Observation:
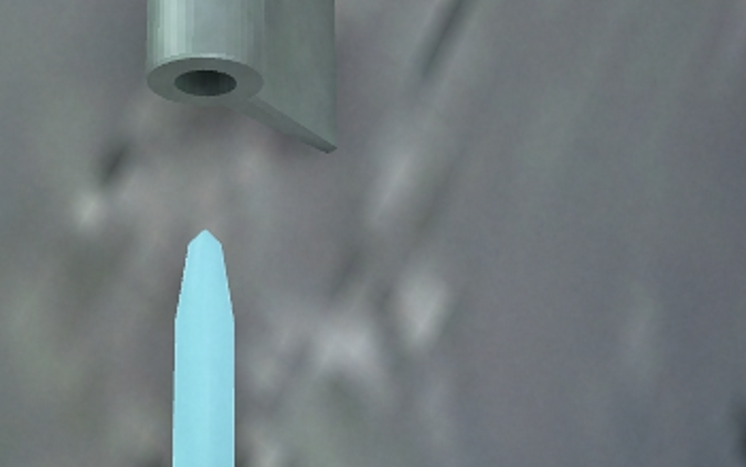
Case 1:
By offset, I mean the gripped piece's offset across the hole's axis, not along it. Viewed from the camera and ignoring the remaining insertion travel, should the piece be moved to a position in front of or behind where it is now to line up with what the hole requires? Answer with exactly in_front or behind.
in_front
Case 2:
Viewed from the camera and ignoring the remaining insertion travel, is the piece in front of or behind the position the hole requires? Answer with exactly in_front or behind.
behind
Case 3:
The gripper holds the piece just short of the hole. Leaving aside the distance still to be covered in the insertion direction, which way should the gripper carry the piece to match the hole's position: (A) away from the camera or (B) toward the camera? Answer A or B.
B
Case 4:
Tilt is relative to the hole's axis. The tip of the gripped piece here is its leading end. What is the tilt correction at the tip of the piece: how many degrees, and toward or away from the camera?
4.9° away from the camera
